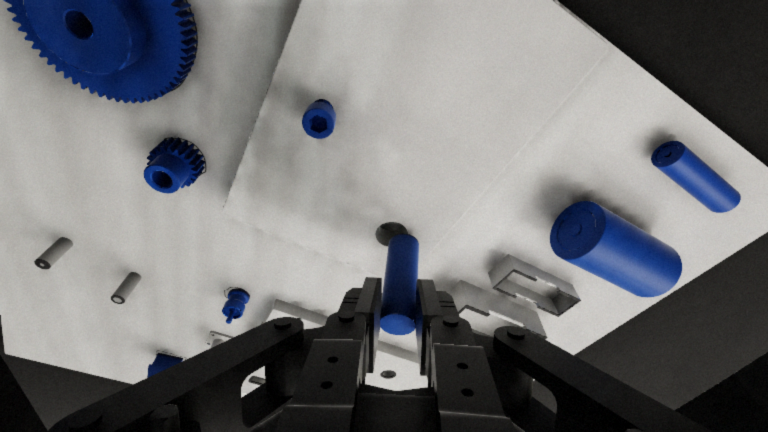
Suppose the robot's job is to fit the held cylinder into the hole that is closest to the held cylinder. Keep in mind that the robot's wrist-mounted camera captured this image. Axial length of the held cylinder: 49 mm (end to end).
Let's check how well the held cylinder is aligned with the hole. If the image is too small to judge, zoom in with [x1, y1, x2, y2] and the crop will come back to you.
[320, 180, 480, 340]
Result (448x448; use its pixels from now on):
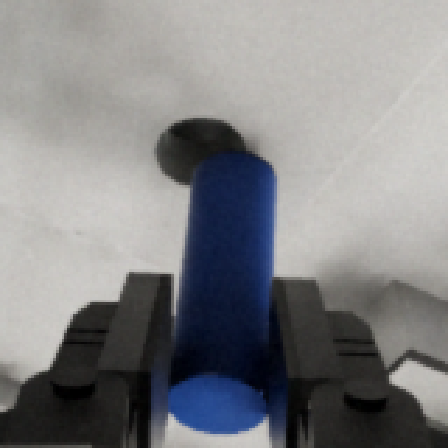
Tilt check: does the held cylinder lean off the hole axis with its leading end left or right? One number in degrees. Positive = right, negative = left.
5.9
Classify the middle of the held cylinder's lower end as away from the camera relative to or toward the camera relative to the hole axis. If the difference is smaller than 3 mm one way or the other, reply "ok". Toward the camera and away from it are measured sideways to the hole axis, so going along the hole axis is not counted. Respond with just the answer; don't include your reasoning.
away
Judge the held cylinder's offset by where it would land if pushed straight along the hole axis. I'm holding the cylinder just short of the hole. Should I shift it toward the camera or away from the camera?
I should shift it toward the camera.
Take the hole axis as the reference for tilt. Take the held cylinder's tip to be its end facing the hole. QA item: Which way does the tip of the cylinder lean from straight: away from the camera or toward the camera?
The tip leans 2.7° toward the camera.
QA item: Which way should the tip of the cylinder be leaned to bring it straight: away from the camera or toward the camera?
The tip should be leaned 2.7° away from the camera.
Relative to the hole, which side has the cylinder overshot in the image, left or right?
Right
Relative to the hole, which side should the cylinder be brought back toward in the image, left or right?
Left
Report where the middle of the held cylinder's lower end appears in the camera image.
[234, 179]
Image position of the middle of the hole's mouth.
[200, 153]
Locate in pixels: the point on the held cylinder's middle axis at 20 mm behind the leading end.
[228, 260]
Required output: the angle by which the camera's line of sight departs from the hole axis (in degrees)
40.2
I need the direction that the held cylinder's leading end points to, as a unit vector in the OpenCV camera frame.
[0.10, -0.64, 0.76]
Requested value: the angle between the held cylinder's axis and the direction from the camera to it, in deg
44.6
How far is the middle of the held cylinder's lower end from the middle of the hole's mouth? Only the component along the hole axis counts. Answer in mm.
2.5 mm
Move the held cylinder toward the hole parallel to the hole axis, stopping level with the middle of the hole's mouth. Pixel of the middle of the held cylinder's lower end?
[234, 170]
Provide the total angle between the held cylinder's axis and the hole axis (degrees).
6.5
